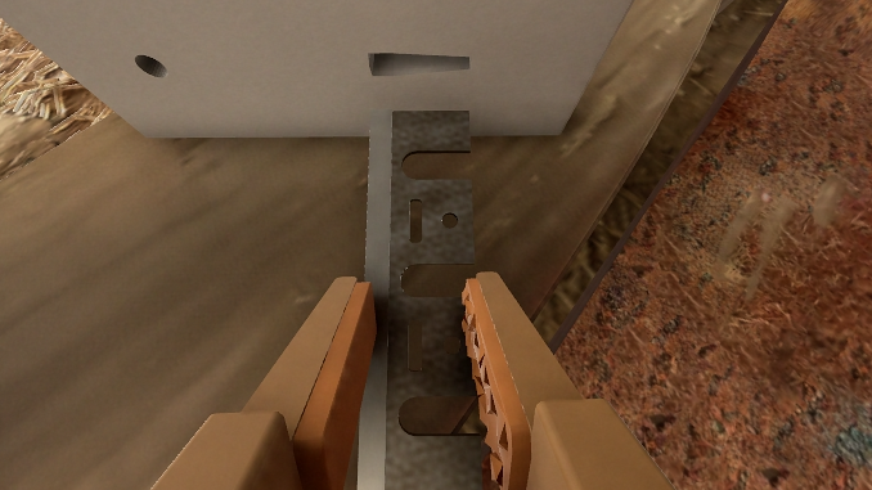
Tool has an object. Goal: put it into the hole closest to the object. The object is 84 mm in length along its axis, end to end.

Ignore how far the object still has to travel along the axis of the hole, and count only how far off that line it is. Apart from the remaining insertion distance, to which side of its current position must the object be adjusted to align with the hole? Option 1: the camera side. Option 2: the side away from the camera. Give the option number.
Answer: 2
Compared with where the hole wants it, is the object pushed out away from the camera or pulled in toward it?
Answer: Pulled in
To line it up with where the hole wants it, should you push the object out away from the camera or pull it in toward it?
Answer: Push out
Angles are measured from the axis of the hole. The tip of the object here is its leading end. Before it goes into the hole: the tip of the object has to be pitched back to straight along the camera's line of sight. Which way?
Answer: Away from the lens
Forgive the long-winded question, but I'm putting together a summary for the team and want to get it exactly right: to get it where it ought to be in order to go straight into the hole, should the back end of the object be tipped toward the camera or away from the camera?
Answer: Toward
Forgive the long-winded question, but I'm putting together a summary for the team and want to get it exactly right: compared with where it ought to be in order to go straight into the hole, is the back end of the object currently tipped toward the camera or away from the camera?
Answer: Away
